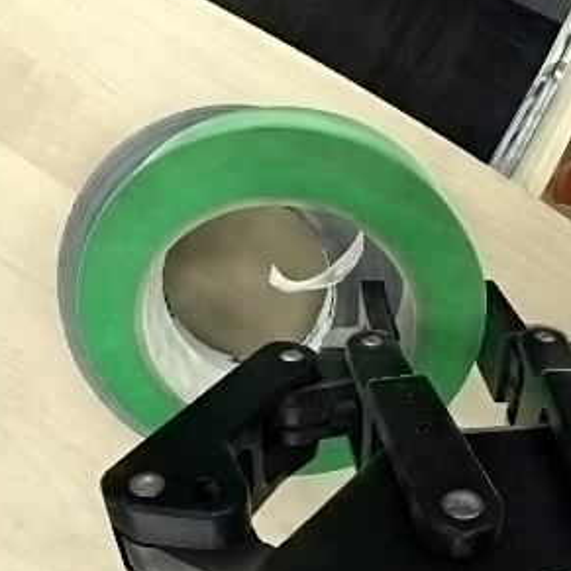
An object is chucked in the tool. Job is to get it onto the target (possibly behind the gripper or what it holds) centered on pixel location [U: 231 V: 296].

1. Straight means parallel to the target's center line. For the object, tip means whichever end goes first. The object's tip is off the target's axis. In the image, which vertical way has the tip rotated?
Up
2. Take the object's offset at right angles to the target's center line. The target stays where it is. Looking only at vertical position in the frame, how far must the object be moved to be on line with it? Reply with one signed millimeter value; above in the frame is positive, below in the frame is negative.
-6.4 mm
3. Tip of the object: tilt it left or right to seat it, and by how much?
Left by 3°
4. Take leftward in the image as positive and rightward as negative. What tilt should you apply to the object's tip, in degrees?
3°
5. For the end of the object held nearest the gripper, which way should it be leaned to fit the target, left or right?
right
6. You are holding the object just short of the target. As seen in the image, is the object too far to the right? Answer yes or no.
Yes
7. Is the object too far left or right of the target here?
right
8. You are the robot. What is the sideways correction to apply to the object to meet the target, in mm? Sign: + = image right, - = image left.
-18.6 mm
